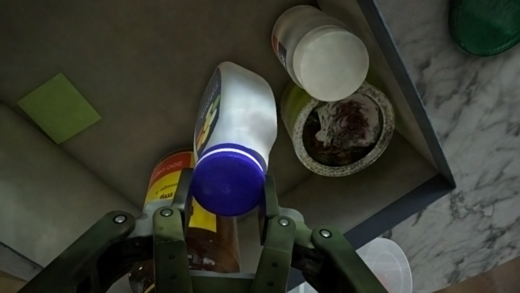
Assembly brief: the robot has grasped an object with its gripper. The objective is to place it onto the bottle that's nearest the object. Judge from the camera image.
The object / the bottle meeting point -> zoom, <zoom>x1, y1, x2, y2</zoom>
<zoom>180, 100, 330, 250</zoom>
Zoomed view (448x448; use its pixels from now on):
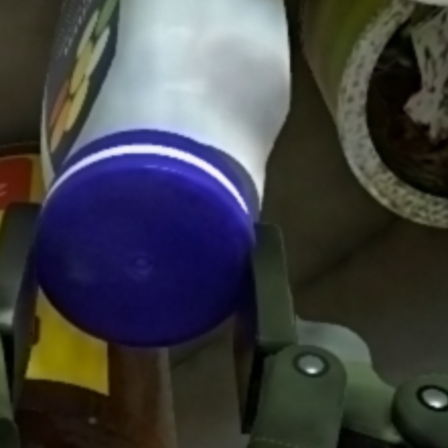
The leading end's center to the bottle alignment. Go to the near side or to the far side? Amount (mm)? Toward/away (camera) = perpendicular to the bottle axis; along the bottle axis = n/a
2 mm to the far side
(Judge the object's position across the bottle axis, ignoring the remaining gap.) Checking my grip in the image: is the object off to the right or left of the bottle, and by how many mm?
Left, 6 mm
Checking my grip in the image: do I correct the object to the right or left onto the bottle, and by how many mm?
Right, 6 mm
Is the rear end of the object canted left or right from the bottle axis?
left
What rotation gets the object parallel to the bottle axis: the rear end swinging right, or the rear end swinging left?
right
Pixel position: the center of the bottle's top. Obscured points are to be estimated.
(178, 213)
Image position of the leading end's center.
(148, 220)
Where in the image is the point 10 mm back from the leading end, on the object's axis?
(145, 248)
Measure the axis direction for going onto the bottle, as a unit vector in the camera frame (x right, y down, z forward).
[-0.13, -0.48, 0.87]
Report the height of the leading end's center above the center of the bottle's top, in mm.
4
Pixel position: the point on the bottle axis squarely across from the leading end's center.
(180, 225)
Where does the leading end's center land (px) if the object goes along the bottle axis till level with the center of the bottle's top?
(147, 208)
